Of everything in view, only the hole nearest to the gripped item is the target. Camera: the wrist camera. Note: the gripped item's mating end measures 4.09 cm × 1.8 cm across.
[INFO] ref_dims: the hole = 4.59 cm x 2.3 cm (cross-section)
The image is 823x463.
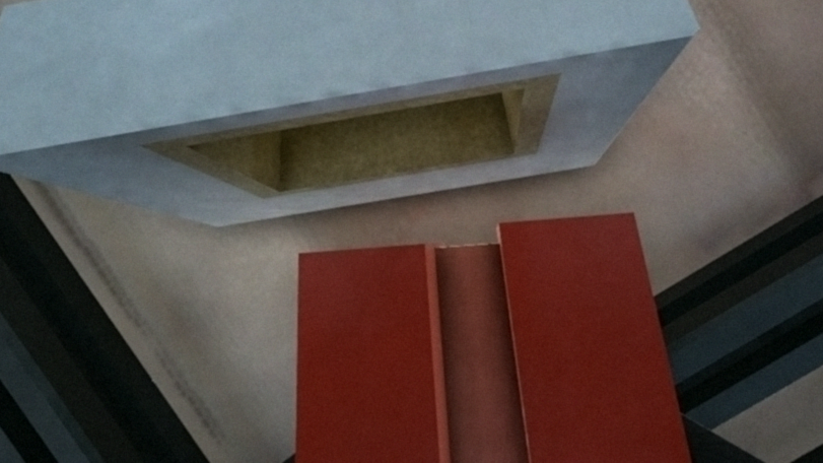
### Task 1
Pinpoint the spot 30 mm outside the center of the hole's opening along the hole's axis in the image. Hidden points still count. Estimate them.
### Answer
[393, 354]

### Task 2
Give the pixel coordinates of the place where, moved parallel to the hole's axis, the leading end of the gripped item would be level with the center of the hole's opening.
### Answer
[451, 132]

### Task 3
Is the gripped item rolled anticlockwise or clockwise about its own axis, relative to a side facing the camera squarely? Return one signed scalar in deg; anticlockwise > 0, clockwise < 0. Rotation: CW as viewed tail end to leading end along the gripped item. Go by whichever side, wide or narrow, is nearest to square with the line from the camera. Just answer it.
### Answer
3.6

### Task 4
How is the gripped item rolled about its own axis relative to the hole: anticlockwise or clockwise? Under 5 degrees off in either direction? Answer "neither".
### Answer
neither

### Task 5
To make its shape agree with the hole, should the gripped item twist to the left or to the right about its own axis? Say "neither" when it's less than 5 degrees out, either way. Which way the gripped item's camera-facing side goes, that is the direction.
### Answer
neither

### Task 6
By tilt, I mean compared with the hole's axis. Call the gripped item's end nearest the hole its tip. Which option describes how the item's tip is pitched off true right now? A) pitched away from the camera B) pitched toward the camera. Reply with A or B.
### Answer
B

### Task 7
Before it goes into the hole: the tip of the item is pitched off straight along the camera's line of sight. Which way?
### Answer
Toward the lens

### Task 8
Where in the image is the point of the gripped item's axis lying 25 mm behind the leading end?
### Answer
[486, 424]

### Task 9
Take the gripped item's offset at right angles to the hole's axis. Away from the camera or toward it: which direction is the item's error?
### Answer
Toward the camera.

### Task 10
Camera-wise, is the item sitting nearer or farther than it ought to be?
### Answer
nearer

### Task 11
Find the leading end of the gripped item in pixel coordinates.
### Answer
[466, 228]

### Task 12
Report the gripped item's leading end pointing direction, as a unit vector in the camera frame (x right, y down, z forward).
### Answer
[-0.10, -0.98, 0.19]

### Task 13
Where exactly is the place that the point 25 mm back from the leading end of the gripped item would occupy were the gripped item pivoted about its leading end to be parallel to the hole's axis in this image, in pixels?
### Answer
[497, 436]
